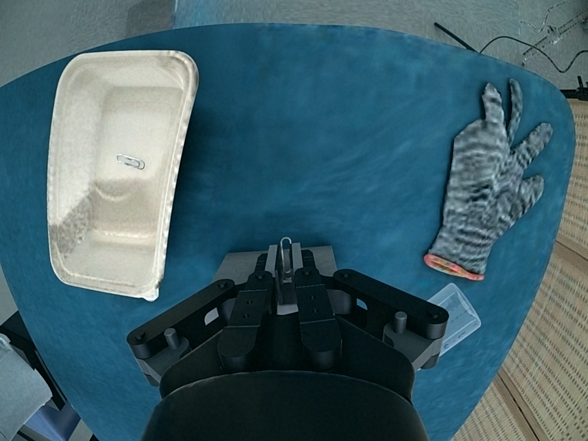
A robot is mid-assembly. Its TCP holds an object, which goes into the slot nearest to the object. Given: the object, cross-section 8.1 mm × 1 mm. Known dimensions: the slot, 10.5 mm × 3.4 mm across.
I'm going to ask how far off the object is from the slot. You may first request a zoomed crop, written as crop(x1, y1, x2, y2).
crop(240, 220, 340, 320)
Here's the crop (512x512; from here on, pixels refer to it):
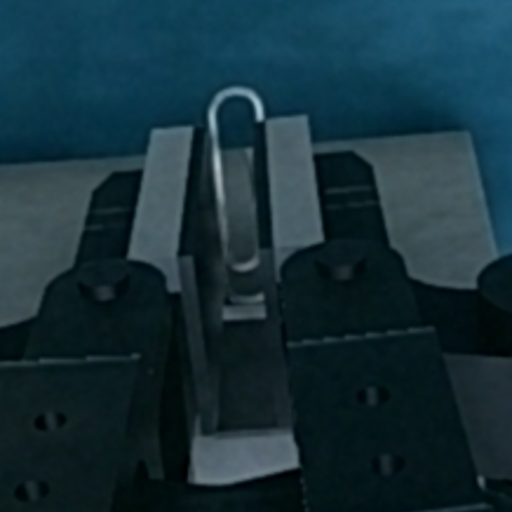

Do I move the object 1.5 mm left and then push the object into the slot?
No. Twist the object 17° clockwise, as seen from its back end. Then make that move, and slide it straight in.

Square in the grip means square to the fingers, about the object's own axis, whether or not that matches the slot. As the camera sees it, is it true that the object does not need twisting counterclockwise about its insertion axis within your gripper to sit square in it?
Yes

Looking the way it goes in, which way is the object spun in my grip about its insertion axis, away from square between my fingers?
Counterclockwise
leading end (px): (252, 303)
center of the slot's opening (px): (241, 311)
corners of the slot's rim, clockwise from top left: (202, 307), (282, 302), (281, 315), (200, 321)
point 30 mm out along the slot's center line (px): (215, 100)
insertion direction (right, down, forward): [0.10, 0.94, 0.32]
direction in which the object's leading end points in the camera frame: [0.09, 0.95, 0.30]
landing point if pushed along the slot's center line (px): (253, 310)
